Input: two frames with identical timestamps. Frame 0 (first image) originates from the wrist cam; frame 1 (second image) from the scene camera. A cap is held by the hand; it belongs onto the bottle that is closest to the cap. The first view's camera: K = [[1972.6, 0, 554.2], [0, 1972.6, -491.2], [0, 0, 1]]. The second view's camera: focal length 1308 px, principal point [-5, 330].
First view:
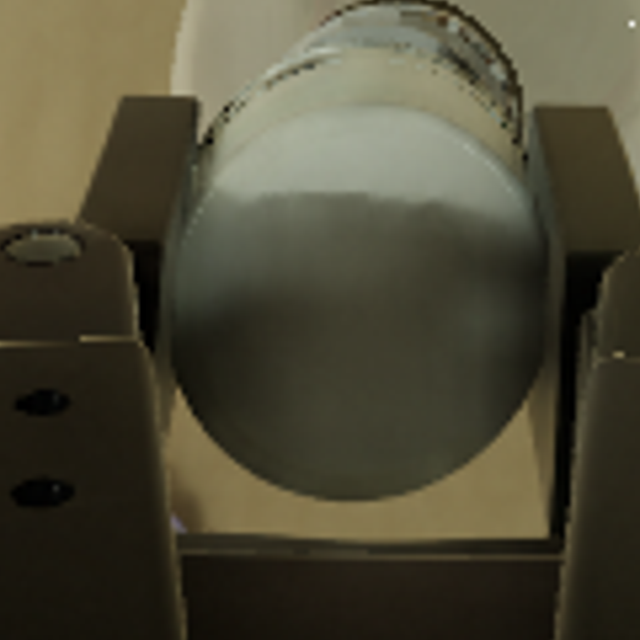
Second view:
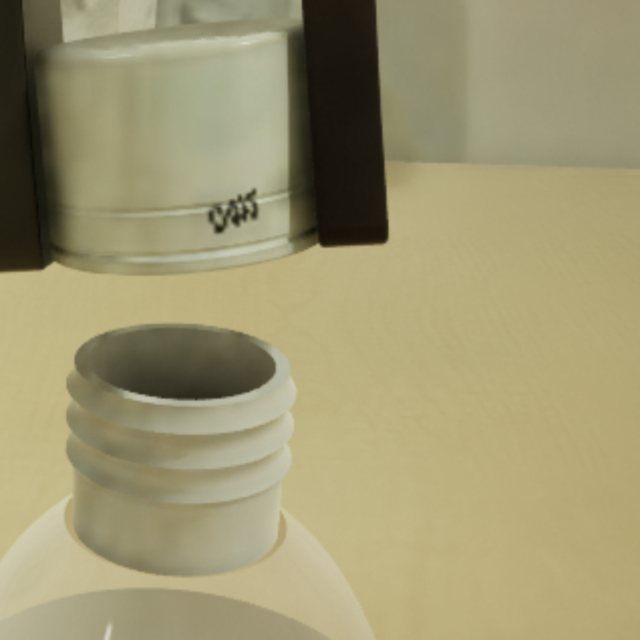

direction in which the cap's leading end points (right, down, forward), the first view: [-0.10, 0.08, 0.99]
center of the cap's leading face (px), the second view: [187, 240]
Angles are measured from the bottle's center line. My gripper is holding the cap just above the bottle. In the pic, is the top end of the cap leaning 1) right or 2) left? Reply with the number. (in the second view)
2
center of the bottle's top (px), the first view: [377, 156]
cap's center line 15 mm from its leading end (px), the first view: [360, 271]
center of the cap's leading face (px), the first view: [360, 221]
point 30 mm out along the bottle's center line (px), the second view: [192, 106]
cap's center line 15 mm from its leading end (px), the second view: [176, 110]
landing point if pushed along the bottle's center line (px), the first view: [377, 191]
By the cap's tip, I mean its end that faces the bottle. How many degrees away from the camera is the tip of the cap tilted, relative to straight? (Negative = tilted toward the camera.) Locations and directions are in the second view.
-4°
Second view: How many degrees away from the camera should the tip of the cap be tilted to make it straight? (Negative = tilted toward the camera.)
4°
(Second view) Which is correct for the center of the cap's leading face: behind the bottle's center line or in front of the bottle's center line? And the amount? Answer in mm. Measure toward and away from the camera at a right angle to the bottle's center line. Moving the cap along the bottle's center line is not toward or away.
3 mm behind
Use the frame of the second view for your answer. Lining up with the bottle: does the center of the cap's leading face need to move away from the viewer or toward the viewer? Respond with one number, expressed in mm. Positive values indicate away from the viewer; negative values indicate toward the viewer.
-3
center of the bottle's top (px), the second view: [181, 361]
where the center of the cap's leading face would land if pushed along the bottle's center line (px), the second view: [182, 350]
